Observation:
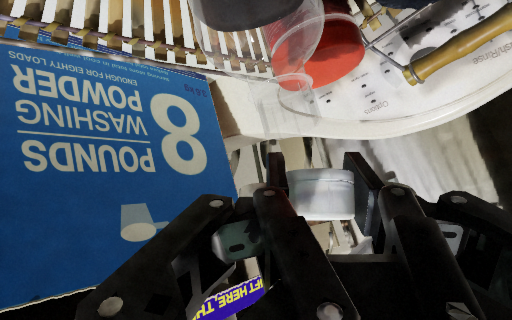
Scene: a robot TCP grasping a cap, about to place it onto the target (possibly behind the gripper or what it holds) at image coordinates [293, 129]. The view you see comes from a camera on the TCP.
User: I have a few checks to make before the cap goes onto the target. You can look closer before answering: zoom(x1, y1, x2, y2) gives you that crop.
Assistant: zoom(210, 60, 400, 250)
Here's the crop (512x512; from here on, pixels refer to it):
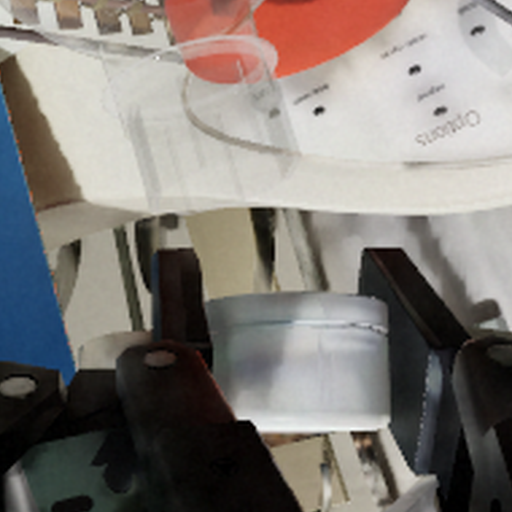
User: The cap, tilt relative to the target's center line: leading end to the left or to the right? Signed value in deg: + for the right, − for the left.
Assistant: 15
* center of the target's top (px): (223, 185)
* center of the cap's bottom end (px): (288, 307)
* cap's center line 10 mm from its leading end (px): (290, 369)
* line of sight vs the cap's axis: 81 degrees
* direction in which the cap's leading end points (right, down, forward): [0.00, -0.98, 0.20]
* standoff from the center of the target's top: 22.0 mm
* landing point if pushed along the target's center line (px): (250, 182)
